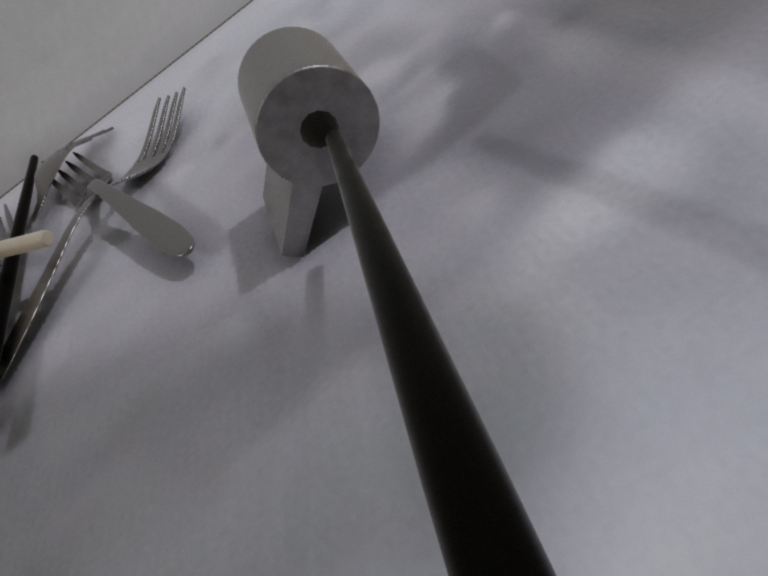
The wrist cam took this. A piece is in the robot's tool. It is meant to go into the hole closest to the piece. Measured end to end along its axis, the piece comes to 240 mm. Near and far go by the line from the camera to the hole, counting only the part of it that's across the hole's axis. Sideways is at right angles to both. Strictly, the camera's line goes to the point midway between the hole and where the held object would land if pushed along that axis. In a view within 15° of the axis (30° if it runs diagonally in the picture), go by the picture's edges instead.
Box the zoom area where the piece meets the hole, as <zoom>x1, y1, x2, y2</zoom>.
<zoom>250, 30, 400, 180</zoom>
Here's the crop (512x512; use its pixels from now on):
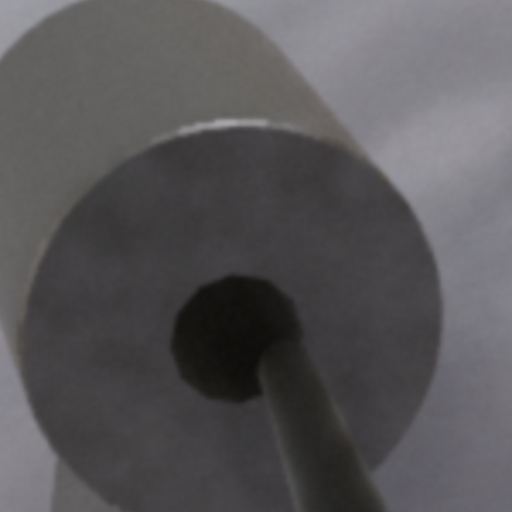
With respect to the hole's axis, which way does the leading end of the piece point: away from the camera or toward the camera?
Away
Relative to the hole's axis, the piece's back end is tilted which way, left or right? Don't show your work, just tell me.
Left
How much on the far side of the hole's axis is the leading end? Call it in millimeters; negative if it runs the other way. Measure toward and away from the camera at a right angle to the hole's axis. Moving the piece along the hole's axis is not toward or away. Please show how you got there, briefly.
Leading end at (285, 367), hole at (237, 340)
Gap along the axis ≈ 9.8 mm
Pushed straight in, it lands at (258, 322)
Its miss has a component of 3.7 px toward the camera
Scale that way ≈ 11.44 px/mm
Offset = 3.7 / 11.44 = 0.3 mm
Answer: -0.3
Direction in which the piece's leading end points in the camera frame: [-0.14, -0.40, 0.90]
